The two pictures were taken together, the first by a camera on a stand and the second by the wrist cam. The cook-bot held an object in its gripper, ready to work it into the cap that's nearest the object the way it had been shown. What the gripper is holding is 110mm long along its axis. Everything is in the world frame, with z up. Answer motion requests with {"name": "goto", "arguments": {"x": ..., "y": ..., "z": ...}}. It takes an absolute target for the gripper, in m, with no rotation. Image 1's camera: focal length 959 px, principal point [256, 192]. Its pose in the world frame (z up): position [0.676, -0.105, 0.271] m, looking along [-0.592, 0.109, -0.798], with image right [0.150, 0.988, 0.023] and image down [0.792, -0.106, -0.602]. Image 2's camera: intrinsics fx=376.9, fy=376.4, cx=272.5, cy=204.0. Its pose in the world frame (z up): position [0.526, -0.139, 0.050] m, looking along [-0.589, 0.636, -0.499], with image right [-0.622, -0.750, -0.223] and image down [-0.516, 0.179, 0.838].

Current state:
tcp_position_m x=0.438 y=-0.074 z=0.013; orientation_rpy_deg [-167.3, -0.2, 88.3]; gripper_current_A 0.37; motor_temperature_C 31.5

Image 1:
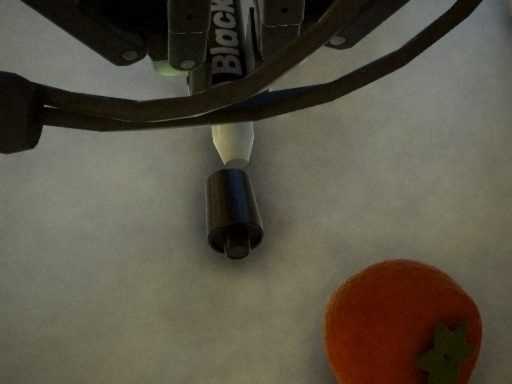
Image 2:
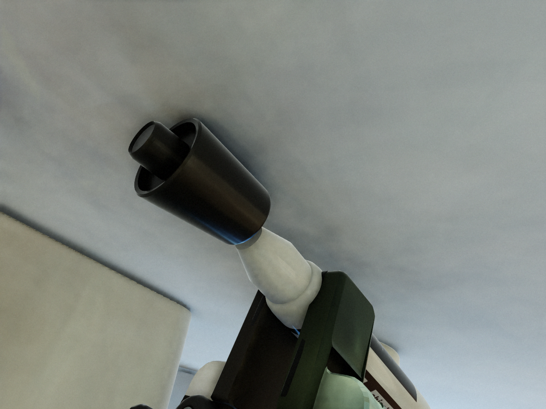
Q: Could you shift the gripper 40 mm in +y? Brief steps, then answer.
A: Now at x=0.438 y=-0.074 z=0.013
Move by x=0.000 y=0.040 z=0.000
x: 0.438 + 0.000 = 0.438
y: -0.074 + 0.040 = -0.034
z: 0.013 + 0.000 = 0.013
=> {"name": "goto", "arguments": {"x": 0.438, "y": -0.034, "z": 0.013}}
